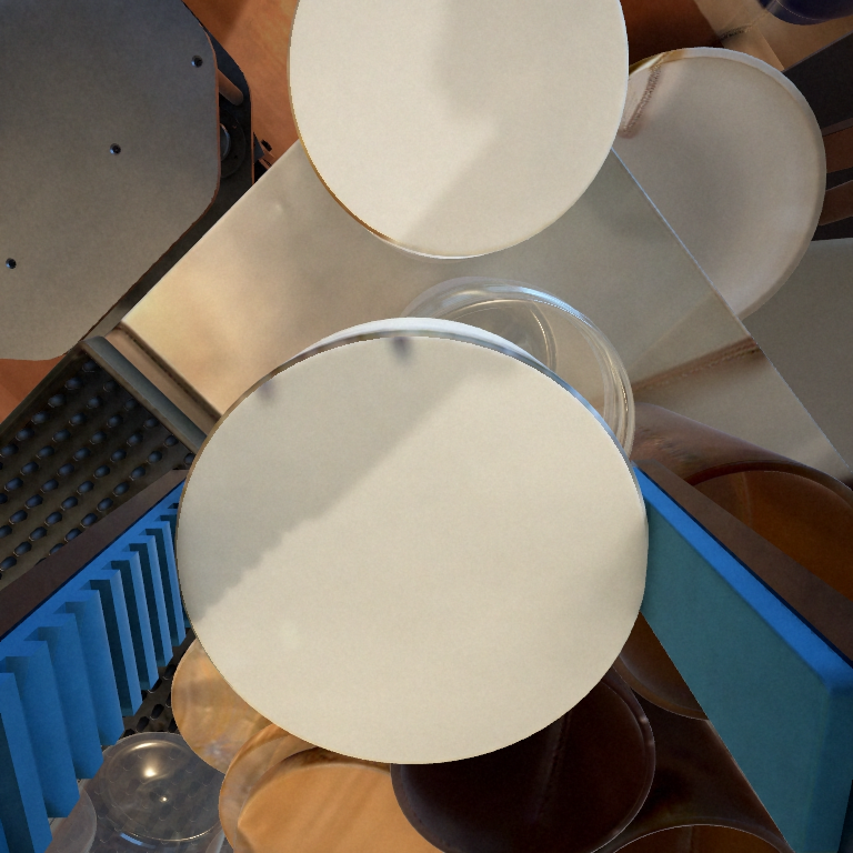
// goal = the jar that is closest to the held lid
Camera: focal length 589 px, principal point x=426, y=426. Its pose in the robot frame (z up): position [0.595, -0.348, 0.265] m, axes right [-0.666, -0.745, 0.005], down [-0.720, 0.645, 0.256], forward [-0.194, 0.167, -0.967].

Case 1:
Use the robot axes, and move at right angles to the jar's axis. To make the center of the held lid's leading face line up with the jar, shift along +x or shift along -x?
-x

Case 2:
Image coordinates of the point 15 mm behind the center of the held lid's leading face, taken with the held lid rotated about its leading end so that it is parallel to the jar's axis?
x=413, y=551

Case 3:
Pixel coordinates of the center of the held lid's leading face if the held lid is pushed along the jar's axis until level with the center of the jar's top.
x=416, y=451

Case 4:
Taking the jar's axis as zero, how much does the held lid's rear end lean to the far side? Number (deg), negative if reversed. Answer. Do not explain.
0

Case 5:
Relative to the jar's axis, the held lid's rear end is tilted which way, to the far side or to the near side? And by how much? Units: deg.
0 degrees

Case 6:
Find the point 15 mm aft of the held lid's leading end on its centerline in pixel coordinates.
x=412, y=551

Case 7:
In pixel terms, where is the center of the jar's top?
x=504, y=430

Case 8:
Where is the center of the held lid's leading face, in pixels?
x=414, y=509

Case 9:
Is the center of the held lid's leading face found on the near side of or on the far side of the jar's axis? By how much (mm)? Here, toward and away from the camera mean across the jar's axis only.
0 mm

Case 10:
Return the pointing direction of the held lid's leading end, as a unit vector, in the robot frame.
[0.00, 0.00, -1.00]

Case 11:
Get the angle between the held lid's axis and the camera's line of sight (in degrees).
23

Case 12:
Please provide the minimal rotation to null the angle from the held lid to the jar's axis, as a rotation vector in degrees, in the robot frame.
[0, 0, 0]

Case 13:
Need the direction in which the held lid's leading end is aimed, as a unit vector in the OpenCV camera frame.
[0.00, -0.25, 0.97]

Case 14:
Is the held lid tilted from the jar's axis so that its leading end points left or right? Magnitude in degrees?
0 degrees

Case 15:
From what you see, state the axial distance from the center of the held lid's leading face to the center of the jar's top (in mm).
31

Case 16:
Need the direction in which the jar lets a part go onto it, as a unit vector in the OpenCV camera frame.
[0.00, -0.26, 0.97]

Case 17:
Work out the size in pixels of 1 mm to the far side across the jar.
4.5
